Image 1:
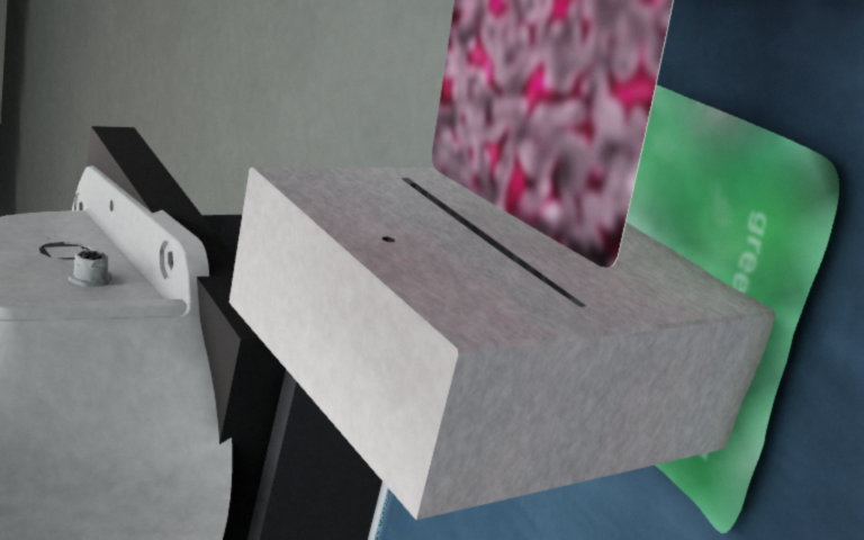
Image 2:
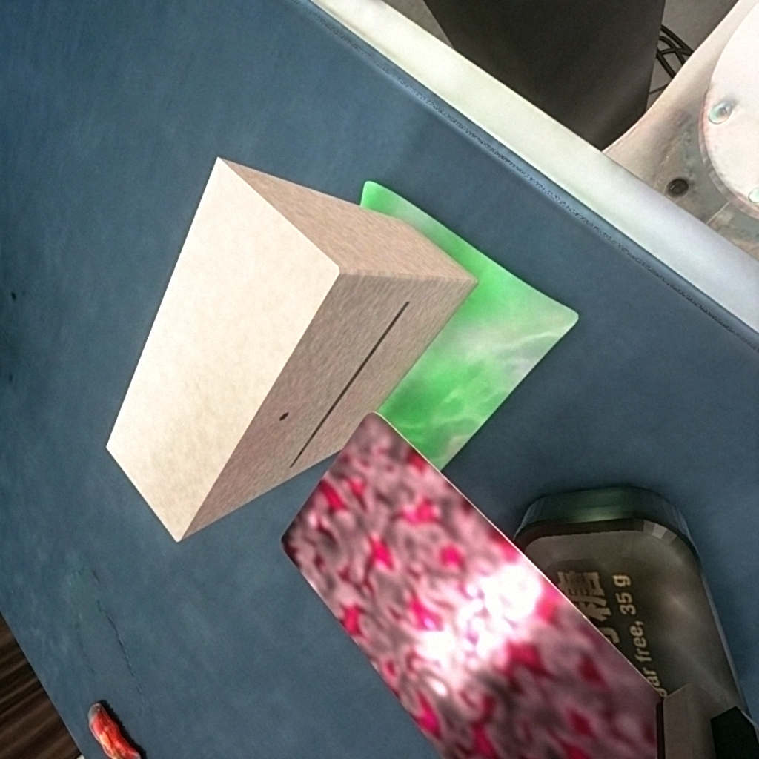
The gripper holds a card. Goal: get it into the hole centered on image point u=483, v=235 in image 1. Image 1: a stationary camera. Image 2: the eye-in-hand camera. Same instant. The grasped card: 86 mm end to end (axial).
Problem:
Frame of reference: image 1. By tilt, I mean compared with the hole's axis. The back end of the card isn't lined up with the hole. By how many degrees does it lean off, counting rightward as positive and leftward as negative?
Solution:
-5°

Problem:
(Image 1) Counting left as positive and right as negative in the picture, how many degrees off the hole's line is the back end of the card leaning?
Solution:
5°

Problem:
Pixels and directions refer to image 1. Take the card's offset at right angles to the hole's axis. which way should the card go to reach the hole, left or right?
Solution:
left

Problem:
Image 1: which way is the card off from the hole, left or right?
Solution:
right

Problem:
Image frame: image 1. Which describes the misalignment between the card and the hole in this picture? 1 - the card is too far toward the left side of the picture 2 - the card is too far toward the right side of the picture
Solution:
2

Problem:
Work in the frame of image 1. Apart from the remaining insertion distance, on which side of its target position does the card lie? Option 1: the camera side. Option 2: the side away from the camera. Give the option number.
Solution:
1

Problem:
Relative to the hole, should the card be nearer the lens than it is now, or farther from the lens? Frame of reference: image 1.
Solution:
Farther
